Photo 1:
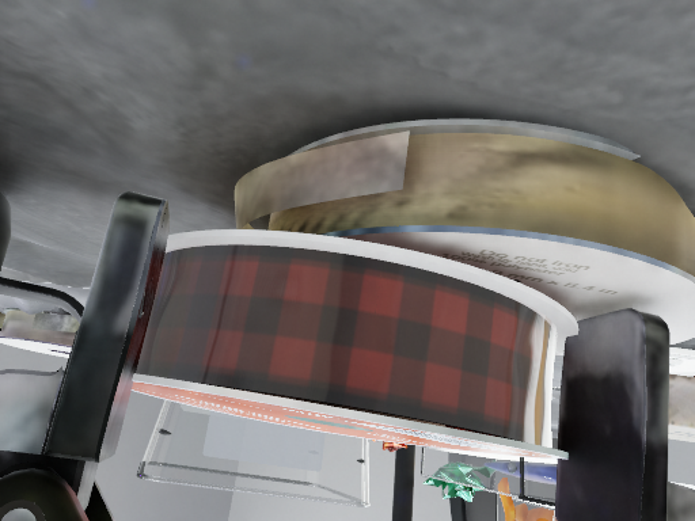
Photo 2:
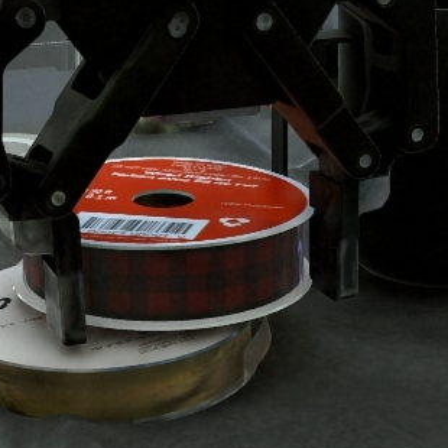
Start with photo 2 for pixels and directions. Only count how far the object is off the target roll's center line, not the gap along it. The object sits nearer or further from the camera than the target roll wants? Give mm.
Further, 9.9 mm.

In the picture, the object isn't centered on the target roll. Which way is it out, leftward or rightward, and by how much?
Rightward, 7.3 mm
